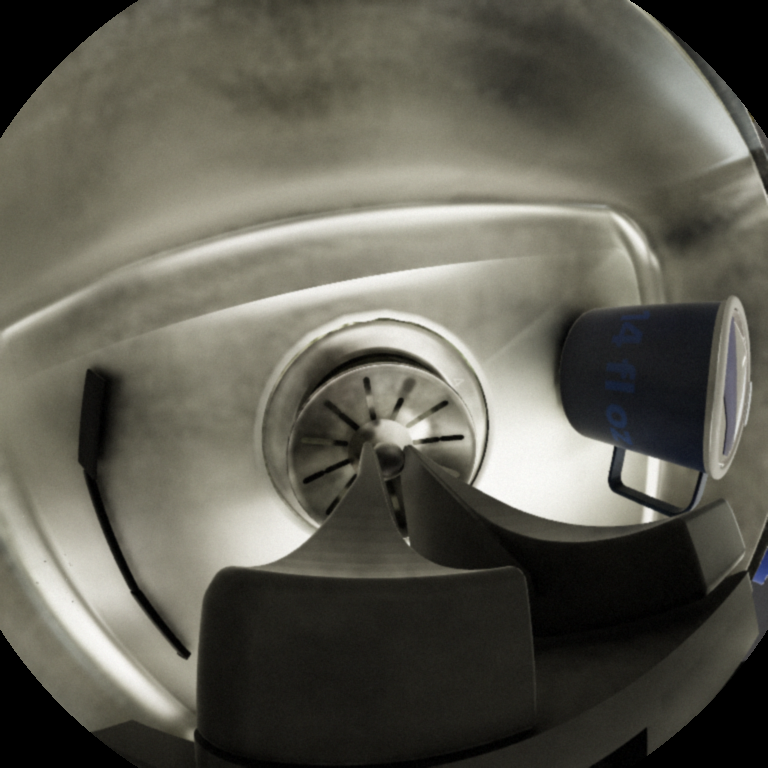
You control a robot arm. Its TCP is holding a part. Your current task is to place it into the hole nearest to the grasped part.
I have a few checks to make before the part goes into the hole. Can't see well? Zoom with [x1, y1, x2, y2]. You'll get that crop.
[120, 170, 570, 620]
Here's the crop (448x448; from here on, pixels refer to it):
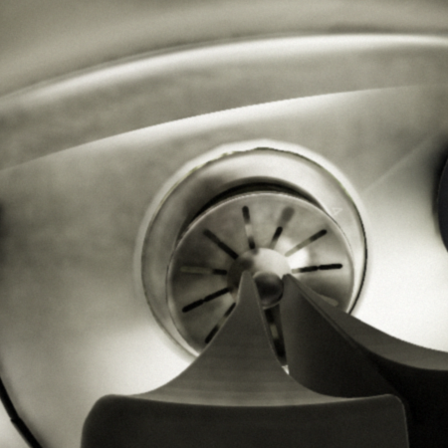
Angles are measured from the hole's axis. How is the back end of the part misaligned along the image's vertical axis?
Tilted down
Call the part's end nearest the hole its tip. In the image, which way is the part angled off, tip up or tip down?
Tip up
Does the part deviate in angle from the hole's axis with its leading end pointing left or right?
right
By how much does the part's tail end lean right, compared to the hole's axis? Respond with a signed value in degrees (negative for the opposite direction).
-5
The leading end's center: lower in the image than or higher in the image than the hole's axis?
lower
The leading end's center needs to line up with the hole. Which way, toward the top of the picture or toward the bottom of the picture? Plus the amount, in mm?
up, 2.2 mm
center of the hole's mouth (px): (264, 270)
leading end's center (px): (259, 278)
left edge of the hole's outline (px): (137, 275)
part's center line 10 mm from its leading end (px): (262, 285)
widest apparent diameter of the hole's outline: 239 px
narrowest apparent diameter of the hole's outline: 224 px
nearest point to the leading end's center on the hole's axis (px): (267, 273)
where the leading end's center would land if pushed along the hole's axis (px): (256, 275)
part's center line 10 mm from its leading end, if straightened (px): (264, 284)
